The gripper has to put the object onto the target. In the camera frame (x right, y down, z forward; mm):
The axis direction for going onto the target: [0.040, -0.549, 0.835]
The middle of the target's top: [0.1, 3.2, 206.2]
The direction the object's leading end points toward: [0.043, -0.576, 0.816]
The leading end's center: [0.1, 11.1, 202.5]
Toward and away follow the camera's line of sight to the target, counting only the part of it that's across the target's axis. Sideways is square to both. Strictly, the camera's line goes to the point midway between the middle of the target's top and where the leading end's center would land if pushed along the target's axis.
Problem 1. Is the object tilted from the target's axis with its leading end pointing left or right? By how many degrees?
0 deg

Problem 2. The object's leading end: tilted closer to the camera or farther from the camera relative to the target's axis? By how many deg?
closer, 2 deg

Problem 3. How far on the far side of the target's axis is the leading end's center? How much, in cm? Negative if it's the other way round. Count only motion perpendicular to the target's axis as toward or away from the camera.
0.45

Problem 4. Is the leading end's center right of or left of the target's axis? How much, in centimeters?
right, 0.05 cm
